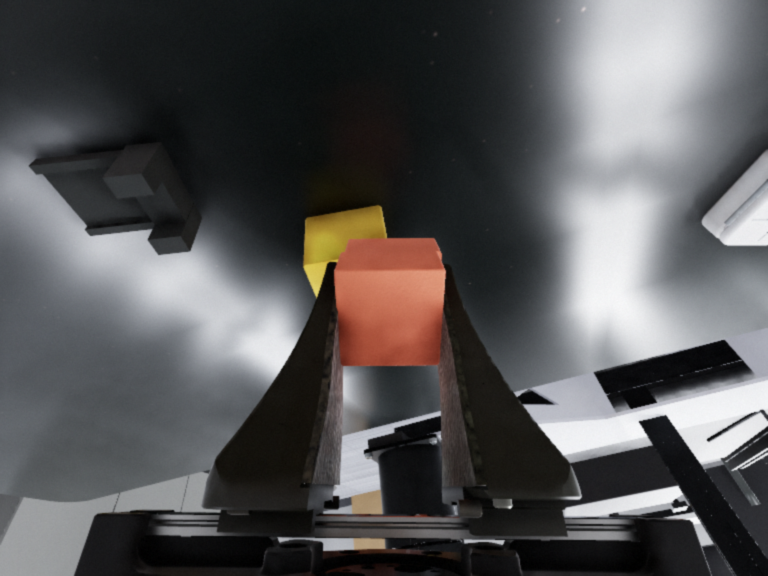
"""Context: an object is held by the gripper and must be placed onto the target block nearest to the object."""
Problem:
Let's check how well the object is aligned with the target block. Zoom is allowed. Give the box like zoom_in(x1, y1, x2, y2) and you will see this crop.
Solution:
zoom_in(270, 140, 590, 460)
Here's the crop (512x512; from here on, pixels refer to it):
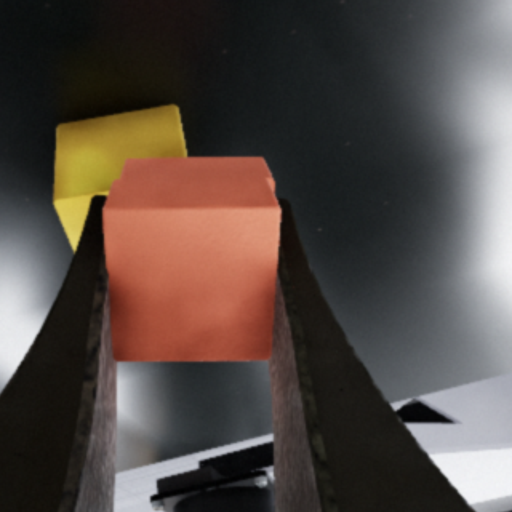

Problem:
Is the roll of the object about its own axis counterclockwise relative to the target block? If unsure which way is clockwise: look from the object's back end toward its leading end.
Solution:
No

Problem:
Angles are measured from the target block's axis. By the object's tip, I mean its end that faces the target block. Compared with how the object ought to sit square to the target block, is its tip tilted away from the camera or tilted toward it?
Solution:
Away from the camera

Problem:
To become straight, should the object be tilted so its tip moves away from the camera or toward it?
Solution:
It should be tilted so its tip moves toward the camera.

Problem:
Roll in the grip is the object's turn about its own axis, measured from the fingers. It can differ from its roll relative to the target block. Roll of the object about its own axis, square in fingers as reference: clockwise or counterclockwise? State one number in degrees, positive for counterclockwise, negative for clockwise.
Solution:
+1

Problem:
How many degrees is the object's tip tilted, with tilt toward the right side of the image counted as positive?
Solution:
5°

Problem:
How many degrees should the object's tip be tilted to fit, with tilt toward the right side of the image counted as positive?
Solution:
-5°

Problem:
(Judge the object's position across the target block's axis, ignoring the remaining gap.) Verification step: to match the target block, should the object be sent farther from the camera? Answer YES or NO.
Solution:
YES

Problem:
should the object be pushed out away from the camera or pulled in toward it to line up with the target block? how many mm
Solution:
pushed out away from the camera, 10.4 mm
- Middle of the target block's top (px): x=134, y=233
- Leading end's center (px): x=194, y=224
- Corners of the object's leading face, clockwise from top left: x=124, y=157, x=264, y=155, x=258, y=285, x=131, y=286
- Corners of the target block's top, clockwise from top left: x=50, y=199, x=191, y=175, x=204, y=260, x=85, y=281
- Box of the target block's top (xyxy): [50, 175, 204, 281]
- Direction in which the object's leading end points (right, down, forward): [0.00, -0.41, 0.91]
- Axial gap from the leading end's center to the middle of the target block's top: 9.1 mm
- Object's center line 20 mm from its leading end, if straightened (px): x=206, y=289
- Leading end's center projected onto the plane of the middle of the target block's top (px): x=190, y=198
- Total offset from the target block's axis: 19.0 mm
